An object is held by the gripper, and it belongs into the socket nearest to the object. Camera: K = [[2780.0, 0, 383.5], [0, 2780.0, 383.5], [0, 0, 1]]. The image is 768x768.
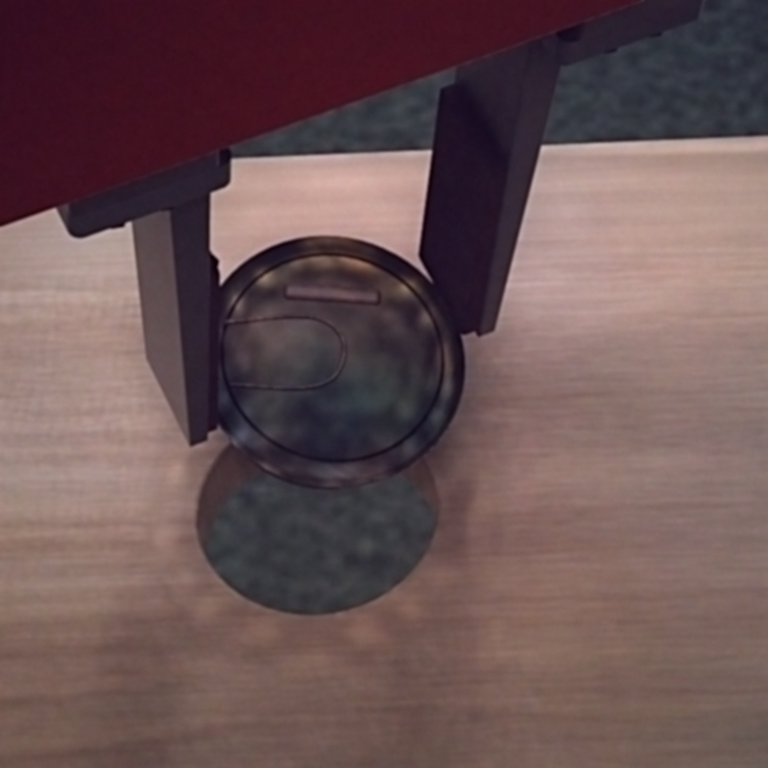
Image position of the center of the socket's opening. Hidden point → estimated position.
(316, 508)
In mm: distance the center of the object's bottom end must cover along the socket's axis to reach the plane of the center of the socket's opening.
10.4 mm
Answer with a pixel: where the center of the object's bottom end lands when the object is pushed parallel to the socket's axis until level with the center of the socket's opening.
(328, 413)
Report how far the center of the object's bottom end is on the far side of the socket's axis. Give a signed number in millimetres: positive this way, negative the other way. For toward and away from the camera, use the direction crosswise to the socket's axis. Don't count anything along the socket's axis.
+20.6
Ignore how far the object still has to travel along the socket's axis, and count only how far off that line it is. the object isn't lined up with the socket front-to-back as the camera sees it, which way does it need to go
forward, toward the camera
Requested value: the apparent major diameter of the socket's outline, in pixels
242
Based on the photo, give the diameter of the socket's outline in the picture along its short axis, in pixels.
203
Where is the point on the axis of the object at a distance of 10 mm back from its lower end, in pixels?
(329, 363)
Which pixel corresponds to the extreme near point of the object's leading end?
(334, 490)
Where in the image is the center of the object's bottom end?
(323, 382)
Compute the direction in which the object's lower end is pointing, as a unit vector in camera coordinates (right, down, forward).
[-0.13, 0.36, 0.92]
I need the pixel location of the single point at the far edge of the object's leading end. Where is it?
(312, 278)
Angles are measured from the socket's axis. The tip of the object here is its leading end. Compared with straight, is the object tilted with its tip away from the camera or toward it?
It's tilted with its tip away from the camera.
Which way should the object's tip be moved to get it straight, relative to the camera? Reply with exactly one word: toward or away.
toward
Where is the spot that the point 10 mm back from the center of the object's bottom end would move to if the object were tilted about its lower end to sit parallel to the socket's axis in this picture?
(319, 352)
